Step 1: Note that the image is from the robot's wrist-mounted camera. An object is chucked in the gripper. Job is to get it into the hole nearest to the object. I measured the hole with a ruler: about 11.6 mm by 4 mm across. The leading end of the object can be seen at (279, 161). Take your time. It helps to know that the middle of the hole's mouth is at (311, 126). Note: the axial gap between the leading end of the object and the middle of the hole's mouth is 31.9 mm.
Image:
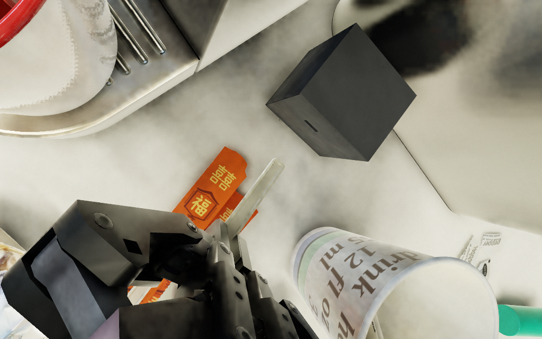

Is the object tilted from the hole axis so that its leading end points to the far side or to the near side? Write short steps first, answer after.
If it were straight, the object would be seen about 80° from end-on
It's seen about 69° from end-on
Its tail end leans 80 - 69 = 11° to the near side, so its leading end points to the far side
Answer: far side
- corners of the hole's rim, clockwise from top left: (303, 120), (306, 120), (318, 131), (315, 131)
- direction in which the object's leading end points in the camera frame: [0.56, -0.77, 0.32]
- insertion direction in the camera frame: [0.61, -0.78, 0.13]
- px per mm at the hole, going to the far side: 0.5
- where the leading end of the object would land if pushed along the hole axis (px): (309, 124)
